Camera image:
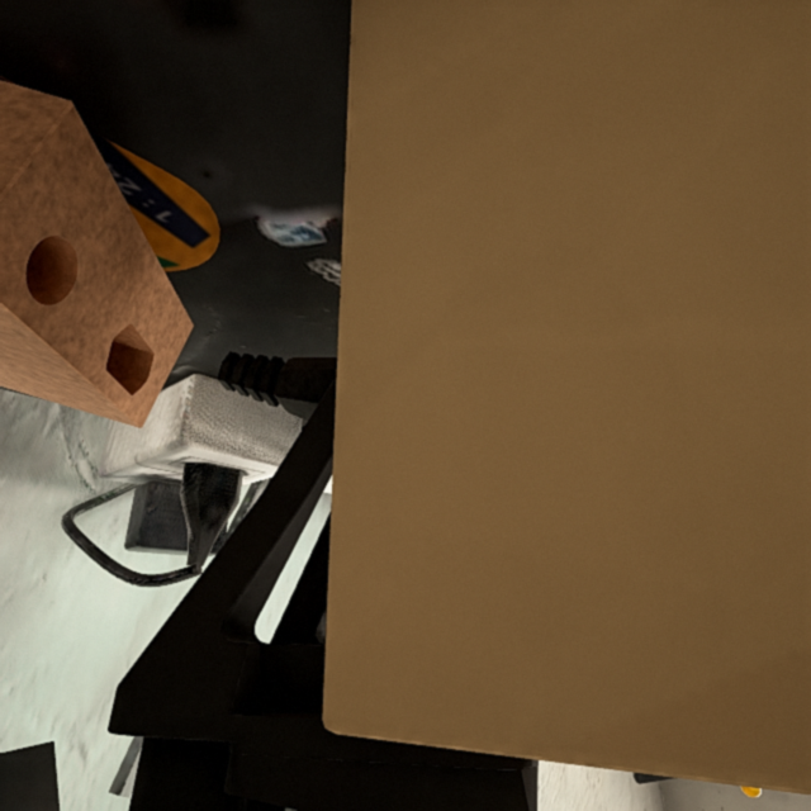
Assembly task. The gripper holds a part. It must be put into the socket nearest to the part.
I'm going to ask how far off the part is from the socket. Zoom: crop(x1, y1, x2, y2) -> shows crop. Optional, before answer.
crop(50, 170, 420, 540)
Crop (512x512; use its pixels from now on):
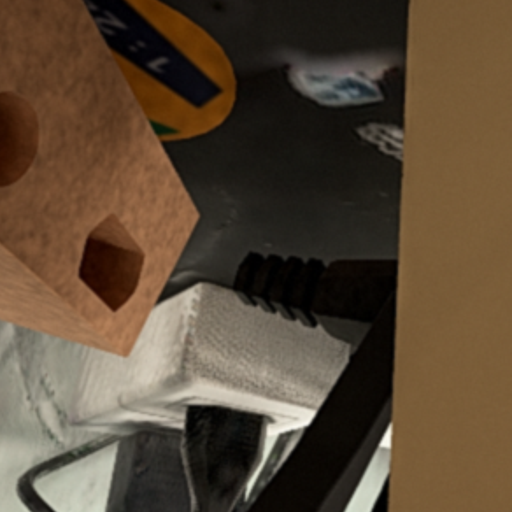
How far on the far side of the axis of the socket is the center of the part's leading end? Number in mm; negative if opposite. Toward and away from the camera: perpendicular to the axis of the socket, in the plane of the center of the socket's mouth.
-4
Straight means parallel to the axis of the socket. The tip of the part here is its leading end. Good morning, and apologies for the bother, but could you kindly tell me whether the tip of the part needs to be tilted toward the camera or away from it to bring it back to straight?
Toward
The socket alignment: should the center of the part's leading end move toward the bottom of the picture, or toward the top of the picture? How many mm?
Down, 5 mm
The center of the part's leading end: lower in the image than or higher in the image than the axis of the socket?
Higher
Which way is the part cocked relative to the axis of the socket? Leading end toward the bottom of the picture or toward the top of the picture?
Down
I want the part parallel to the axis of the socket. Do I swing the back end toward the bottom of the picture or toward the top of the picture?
Down
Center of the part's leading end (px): (248, 278)
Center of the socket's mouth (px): (113, 264)
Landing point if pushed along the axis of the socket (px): (111, 237)
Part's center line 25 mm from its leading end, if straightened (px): (363, 312)
